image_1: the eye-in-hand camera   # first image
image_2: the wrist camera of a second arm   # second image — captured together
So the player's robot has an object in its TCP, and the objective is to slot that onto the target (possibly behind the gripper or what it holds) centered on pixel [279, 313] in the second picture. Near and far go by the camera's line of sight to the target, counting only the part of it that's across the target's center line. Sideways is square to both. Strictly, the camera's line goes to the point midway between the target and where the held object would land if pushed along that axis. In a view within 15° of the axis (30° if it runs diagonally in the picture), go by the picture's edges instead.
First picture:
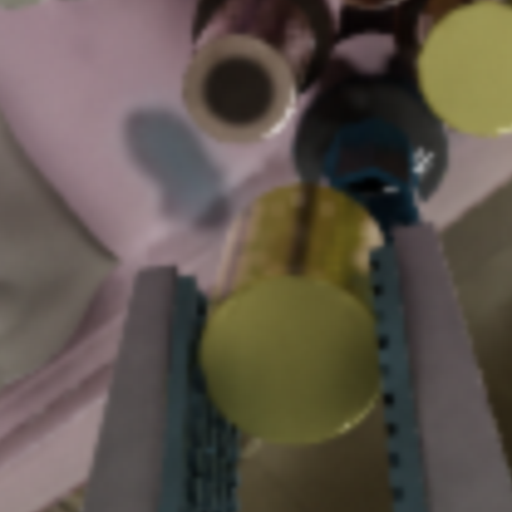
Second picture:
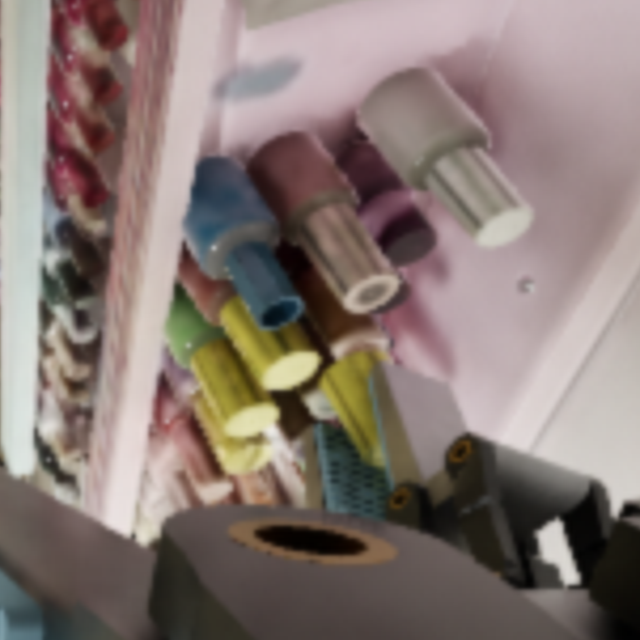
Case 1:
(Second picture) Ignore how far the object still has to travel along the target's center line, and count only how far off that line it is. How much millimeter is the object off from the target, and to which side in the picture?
10 mm to the right
